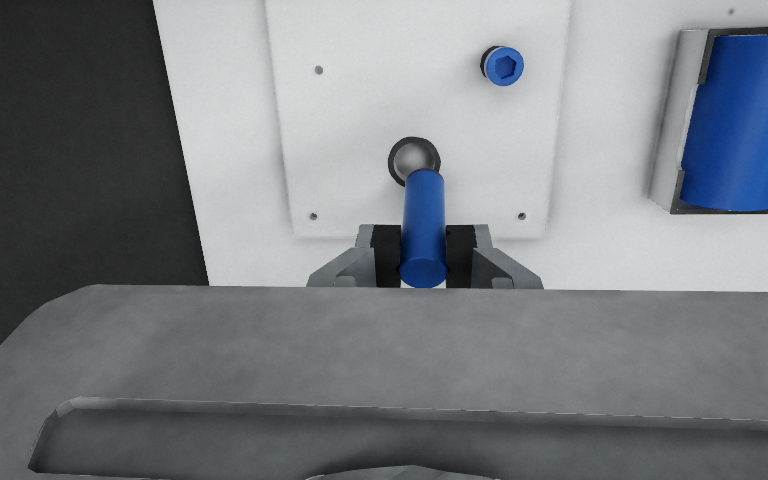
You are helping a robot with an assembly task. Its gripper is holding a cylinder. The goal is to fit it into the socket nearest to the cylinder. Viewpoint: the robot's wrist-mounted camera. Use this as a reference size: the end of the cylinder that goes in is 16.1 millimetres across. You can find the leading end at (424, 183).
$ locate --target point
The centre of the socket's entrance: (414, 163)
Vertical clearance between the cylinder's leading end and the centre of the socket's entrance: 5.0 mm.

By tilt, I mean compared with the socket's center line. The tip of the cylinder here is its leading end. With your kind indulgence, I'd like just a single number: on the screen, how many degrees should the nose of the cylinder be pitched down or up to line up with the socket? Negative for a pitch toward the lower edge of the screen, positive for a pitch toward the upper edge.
-20°
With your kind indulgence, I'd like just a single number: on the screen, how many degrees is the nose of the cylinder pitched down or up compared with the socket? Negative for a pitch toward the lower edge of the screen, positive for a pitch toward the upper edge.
+20°
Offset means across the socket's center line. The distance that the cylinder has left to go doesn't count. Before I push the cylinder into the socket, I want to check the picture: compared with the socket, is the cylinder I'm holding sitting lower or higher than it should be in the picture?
lower
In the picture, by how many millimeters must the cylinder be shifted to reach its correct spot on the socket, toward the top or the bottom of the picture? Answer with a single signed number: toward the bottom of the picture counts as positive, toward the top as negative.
-7 mm
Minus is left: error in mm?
5 mm
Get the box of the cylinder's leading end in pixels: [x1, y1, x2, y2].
[405, 167, 444, 199]
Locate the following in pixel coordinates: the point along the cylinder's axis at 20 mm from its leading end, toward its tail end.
(424, 215)
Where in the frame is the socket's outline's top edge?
(414, 142)
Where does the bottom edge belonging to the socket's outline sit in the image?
(413, 183)
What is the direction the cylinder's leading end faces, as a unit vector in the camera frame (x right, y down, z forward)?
[0.08, -0.68, 0.73]
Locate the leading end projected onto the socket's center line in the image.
(413, 166)
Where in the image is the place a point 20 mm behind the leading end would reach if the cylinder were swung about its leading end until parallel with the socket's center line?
(424, 198)
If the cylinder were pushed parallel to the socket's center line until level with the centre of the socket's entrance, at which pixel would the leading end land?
(424, 180)
